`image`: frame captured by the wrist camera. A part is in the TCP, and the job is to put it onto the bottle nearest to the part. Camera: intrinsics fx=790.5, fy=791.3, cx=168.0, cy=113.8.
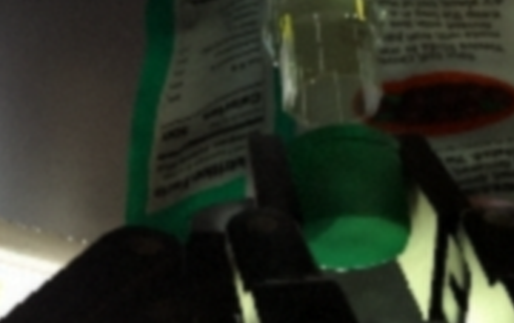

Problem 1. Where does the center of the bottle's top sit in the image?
[332, 102]
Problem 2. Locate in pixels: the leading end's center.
[339, 157]
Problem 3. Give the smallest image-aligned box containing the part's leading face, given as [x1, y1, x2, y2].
[279, 122, 400, 187]
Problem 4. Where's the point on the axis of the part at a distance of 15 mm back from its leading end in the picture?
[347, 222]
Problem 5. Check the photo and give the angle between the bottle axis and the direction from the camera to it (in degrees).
54°
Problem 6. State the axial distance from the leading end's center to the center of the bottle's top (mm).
9.1 mm
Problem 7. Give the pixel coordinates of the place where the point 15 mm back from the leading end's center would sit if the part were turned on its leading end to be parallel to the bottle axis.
[346, 222]
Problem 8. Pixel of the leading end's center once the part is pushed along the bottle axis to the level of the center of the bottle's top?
[335, 121]
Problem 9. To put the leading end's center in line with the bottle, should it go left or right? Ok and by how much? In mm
0.0 mm
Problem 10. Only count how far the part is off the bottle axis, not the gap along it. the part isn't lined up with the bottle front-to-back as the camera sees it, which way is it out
back, away from the camera
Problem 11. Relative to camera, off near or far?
Far
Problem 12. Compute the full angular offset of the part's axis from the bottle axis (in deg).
0°
